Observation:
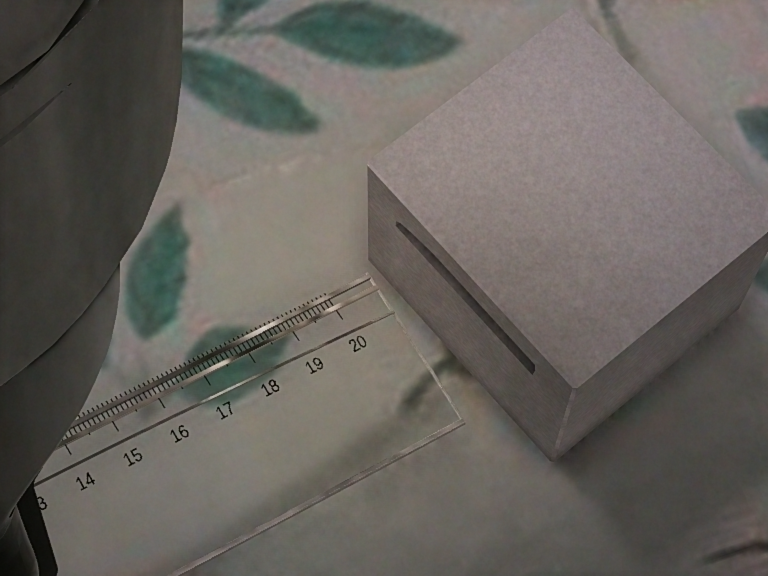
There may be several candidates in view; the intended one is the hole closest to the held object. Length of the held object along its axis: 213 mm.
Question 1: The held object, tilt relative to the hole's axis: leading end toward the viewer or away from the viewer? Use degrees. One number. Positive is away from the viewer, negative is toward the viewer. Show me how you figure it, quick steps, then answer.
If it were straight, the held object would be seen about 76° from end-on
It's seen about 71° from end-on
Its back end leans 76 - 71 = 5° toward the viewer, so its leading end points away from the viewer
Answer: 5

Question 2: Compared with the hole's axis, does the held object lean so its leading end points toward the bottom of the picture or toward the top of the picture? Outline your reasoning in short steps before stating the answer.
Leading end at x=417, y=345
50 mm back along its center line: x=195, y=460
If it were straight, that would be at x=218, y=503
The difference has a component of 47.3 px toward the top of the picture
At about 5.26 px/mm, that's 47.3 / 5.26 = 9.0 mm
Its back end leans asin(9.0 / 50) = 10° that way, so its leading end points toward the bottom of the picture
Answer: down

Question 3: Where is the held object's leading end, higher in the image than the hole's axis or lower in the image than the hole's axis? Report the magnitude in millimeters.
2.3 mm lower

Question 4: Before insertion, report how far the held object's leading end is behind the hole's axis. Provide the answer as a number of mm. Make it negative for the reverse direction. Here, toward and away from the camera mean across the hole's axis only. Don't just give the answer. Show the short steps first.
Leading end at x=417, y=345, hole at x=464, y=294
Gap along the axis ≈ 12.2 mm
Pushed straight in, it lands at x=464, y=309
Its miss has a component of 9.4 px away from the viewer
Scale that way ≈ 1.37 px/mm
Offset = 9.4 / 1.37 = 6.9 mm
Answer: 6.9

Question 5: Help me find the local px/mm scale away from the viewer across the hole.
1.4
